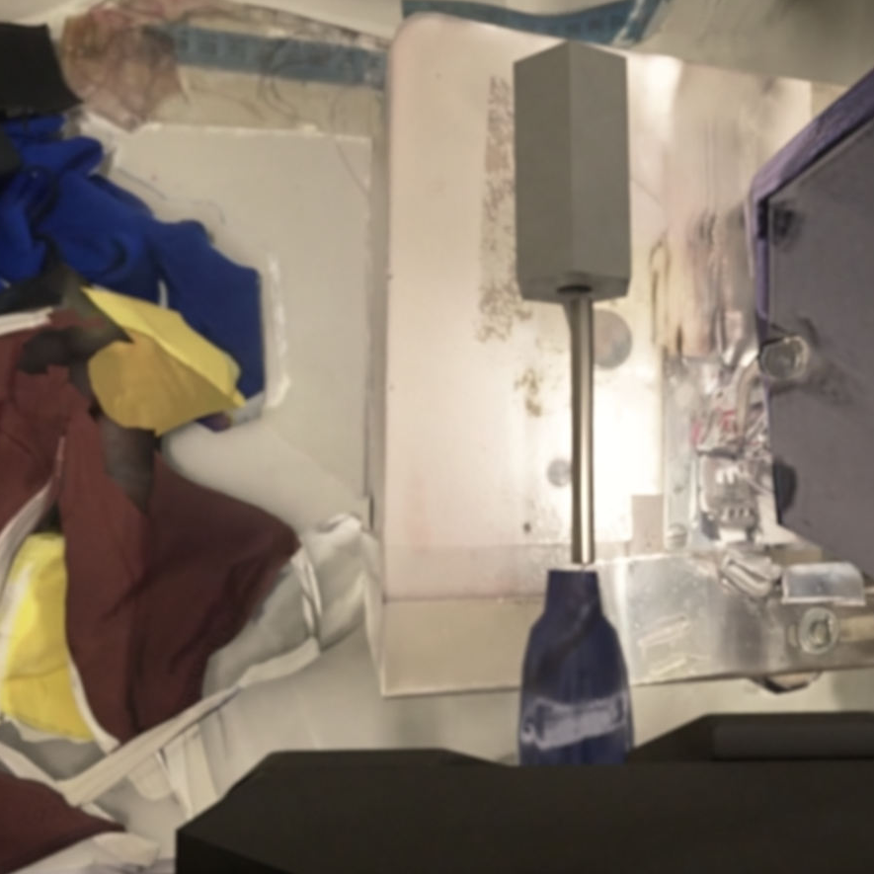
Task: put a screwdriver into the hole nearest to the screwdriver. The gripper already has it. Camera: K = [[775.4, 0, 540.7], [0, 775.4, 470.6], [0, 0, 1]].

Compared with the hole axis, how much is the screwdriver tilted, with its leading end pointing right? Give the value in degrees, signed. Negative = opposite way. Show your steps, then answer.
Leading end at (581, 299)
50 mm back along its center line: (585, 553)
If it were straight, that would be at (586, 553)
The difference has a component of 0.6 px left
At about 5.19 px/mm, that's 0.6 / 5.19 = 0.1 mm
Its tail end leans asin(0.1 / 50) = 0° that way
So: 0

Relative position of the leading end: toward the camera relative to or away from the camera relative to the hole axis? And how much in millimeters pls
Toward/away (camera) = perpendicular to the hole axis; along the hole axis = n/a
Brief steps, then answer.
Leading end at (581, 299), hole at (574, 290)
Gap along the axis ≈ 1.4 mm
Pushed straight in, it lands at (581, 292)
Its miss has a component of 2.7 px away from the camera
Scale that way ≈ 1.43 px/mm
Offset = 2.7 / 1.43 = 1.9 mm
So: 1.9 mm away

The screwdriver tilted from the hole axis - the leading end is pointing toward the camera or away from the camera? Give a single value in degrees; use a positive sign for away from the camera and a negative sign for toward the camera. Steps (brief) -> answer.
If it were straight, the screwdriver would be seen about 75° from end-on
It's seen about 72° from end-on
Its tail end leans 75 - 72 = 3° toward the camera, so its leading end points away from the camera
So: 3

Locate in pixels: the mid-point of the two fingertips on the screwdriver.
(576, 801)

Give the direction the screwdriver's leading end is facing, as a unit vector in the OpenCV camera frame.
[-0.01, -0.99, 0.10]

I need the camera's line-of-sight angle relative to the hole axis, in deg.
74

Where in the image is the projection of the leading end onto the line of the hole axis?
(574, 297)
